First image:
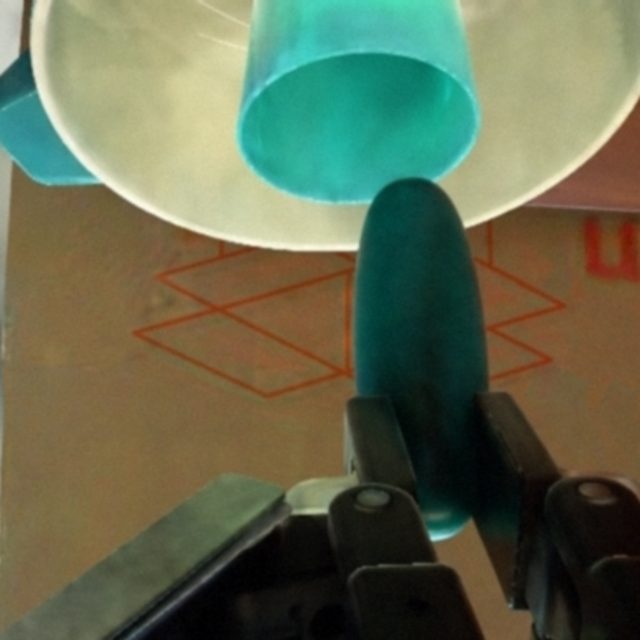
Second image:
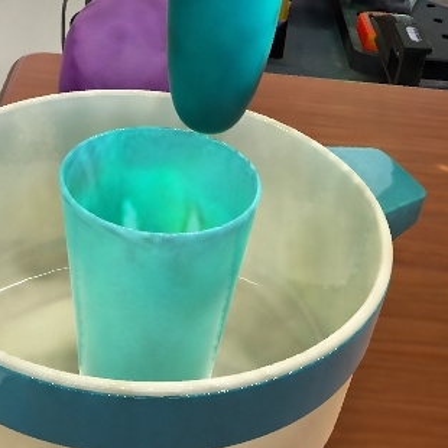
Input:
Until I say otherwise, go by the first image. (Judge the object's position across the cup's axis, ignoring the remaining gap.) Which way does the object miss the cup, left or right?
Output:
right

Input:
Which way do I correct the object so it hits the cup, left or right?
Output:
left

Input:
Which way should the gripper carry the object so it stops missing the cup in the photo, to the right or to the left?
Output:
It should carry it to the left.
